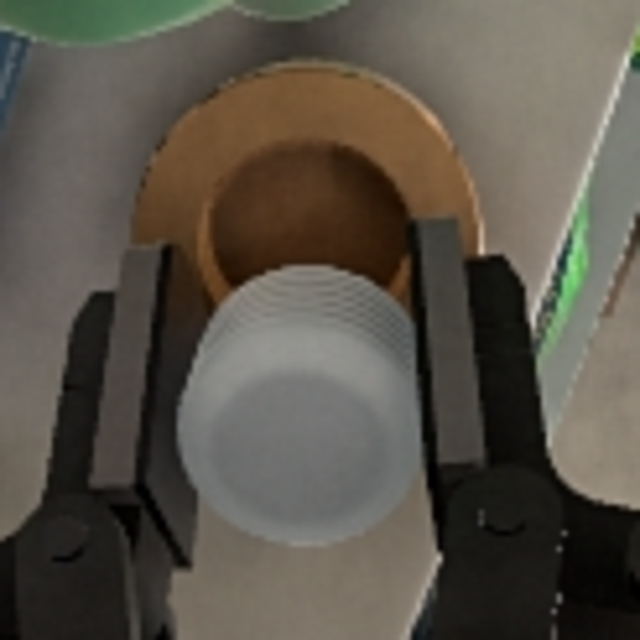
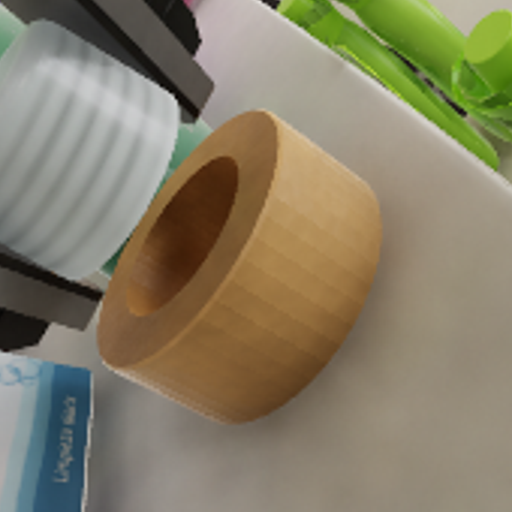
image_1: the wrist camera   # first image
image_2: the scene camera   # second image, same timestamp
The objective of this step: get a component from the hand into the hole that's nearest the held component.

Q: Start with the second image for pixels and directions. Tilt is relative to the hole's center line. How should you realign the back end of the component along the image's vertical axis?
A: Tilt it up
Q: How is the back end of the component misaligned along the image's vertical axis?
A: Tilted down
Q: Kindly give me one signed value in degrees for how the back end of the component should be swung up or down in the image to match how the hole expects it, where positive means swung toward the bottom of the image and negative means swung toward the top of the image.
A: -3°
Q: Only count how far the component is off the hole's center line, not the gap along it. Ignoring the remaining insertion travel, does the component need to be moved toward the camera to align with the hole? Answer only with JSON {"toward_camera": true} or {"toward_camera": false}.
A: {"toward_camera": false}
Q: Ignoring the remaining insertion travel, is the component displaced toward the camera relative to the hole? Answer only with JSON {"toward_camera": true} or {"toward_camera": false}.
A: {"toward_camera": true}
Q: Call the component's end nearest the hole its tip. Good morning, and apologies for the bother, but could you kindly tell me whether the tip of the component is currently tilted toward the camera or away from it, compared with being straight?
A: Away
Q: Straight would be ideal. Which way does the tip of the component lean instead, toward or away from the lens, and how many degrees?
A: Away from the lens, 6°
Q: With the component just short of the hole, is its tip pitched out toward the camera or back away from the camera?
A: Back away from the camera
